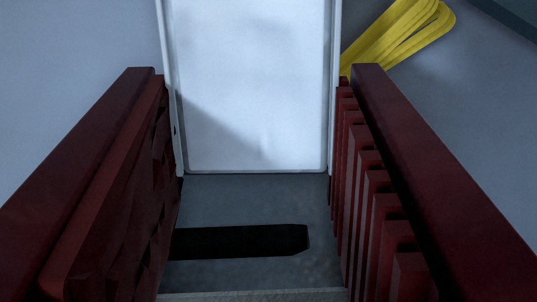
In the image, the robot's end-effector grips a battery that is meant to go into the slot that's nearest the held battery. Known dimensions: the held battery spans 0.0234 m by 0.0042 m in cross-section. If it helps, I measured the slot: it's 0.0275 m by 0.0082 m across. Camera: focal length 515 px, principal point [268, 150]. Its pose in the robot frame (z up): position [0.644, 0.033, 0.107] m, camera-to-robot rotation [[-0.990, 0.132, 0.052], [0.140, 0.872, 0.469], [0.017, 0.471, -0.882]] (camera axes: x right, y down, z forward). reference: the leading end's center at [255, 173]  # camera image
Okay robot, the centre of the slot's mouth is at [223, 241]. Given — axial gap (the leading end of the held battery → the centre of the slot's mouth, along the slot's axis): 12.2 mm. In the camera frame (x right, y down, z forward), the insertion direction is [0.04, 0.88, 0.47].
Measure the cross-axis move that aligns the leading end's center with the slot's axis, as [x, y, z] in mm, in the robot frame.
[5.8, -0.6, 0.5]

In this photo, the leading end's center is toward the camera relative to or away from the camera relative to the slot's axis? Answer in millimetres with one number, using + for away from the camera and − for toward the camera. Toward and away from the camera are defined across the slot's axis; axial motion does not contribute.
0.0

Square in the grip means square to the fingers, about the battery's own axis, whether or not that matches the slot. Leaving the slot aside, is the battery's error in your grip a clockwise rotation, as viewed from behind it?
Yes

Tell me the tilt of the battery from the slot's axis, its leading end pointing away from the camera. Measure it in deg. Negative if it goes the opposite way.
-1

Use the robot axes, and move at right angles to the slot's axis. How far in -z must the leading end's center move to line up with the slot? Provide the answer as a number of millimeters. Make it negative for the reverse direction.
-0.5

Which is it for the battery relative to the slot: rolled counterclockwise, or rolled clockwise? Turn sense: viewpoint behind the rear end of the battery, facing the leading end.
Clockwise

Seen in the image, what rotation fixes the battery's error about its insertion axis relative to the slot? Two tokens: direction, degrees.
anticlockwise 2

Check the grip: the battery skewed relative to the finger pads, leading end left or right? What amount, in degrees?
1 degree right

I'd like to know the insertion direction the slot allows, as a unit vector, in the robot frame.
[0.10, 0.99, 0.00]

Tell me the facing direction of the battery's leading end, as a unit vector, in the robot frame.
[0.12, 0.99, 0.01]
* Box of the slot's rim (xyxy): [131, 223, 311, 262]
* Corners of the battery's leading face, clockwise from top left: [180, 167], [333, 166], [335, 179], [175, 180]
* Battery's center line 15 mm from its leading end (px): [251, 77]
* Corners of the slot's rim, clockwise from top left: [142, 229], [307, 223], [311, 255], [131, 262]
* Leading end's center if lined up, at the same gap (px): [216, 176]
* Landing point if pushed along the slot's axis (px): [259, 238]
